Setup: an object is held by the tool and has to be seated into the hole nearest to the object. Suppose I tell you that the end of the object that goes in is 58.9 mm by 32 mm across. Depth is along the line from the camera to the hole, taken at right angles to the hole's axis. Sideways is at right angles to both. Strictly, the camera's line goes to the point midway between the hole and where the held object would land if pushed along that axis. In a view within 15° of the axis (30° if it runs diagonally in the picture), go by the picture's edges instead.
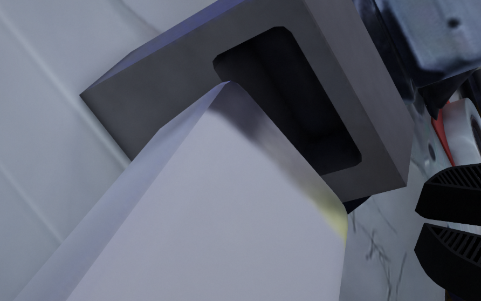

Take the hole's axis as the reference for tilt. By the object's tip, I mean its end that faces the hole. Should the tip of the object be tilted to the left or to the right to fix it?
The tip should be tilted to the right.
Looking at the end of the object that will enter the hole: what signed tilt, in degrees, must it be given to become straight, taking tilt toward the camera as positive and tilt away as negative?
7°
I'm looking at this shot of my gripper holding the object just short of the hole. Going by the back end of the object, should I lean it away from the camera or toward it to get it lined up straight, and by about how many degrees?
Away from the camera, 7°
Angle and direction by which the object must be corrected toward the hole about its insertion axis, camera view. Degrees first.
10° clockwise
